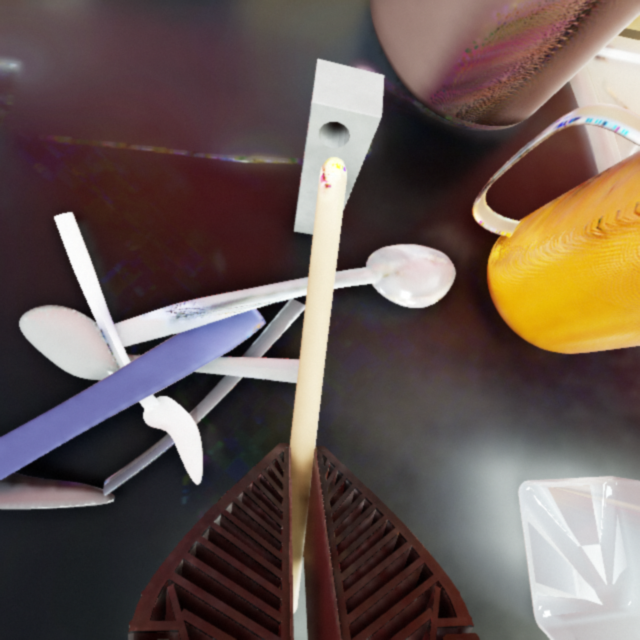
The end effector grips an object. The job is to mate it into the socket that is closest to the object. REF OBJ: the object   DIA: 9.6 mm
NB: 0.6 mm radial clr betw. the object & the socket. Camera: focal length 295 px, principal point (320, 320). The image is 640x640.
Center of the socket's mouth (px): (334, 135)
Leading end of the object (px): (334, 160)
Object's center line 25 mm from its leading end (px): (327, 226)
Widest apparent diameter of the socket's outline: 31 px
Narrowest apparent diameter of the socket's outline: 26 px
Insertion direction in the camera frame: [0.09, -0.97, 0.23]
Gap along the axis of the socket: 5.5 mm
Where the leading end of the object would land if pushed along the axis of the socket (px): (336, 147)

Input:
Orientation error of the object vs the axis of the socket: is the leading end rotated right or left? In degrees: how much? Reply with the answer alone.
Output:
1 degree right

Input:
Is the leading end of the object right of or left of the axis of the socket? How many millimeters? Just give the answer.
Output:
1.1 mm right

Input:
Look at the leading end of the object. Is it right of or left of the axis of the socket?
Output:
Right

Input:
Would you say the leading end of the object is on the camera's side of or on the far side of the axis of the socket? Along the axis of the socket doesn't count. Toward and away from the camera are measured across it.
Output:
Far side

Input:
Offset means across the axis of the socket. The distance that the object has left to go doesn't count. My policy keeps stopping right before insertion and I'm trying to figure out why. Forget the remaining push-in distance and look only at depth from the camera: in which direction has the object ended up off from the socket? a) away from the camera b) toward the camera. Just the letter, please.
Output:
a

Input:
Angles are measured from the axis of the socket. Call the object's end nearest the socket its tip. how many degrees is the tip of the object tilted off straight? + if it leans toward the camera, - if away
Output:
+3°

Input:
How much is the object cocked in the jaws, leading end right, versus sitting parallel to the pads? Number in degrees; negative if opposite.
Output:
0
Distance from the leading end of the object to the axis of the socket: 5.2 mm
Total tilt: 3 degrees
